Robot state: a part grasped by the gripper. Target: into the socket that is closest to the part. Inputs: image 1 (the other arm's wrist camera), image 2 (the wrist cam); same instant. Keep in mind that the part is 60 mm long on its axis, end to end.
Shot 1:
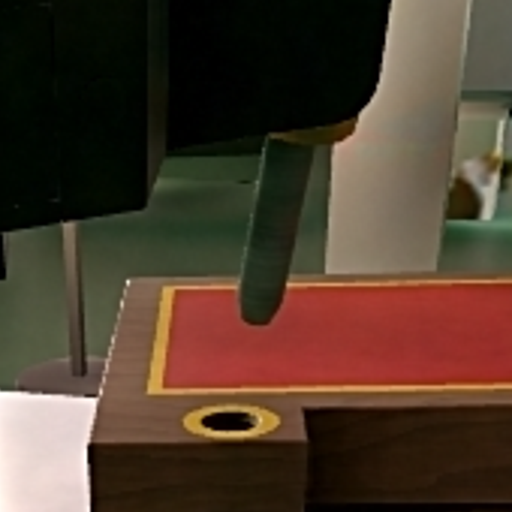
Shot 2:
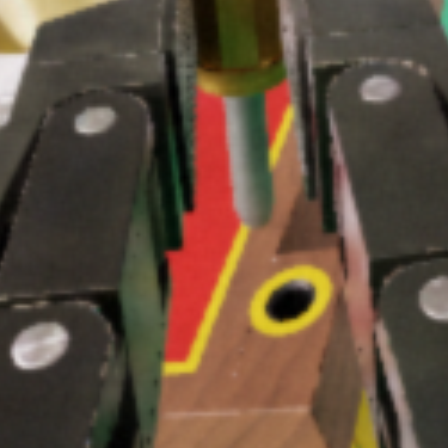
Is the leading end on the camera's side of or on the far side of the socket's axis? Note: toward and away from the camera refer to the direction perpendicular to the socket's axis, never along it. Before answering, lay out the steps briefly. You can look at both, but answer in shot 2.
Shot 2: leading end at [256, 221], socket at [290, 299]
Shot 1: leading end at [255, 319], socket at [231, 421]
Let g be the gap along the axis, d the offset away from shot 2's camera, and s the offset to the right in shot 2
s ≈ 0.1 mm
In shot 2 it looks 11.8 mm out along the axis: 0.77 g + 0.63 d = 11.8
In shot 1 it looks 2.9 mm across the axis (right is positive): 0.84 d + 0.54 s = 2.9
Solving: g = 12.6 mm, d = 3.4 mm
So: far side
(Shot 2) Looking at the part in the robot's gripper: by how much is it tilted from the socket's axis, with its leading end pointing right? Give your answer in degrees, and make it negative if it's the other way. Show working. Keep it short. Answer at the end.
Leading end at [256, 221]
30 mm back along its center line: [238, 36]
If it were straight, that would be at [181, 55]
The difference has a component of 60.4 px right
At about 7.12 px/mm, that's 60.4 / 7.12 = 8.5 mm
Its top leans asin(8.5 / 30) = 16° that way, so its leading end points left
So: -16
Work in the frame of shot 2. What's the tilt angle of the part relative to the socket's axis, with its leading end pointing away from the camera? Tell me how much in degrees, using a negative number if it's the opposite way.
0
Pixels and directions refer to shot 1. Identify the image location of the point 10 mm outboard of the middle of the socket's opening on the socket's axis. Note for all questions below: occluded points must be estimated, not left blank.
[232, 343]
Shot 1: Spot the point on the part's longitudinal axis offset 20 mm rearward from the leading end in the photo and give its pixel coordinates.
[287, 156]
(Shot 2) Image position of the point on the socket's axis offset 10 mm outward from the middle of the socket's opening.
[267, 248]
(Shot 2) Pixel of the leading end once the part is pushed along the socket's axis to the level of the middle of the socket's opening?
[284, 285]
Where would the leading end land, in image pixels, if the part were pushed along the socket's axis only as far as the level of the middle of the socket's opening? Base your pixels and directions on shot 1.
[252, 416]
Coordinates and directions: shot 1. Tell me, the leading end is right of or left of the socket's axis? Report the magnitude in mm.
right, 2.9 mm
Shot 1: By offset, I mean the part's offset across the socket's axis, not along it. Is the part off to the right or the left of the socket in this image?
The right
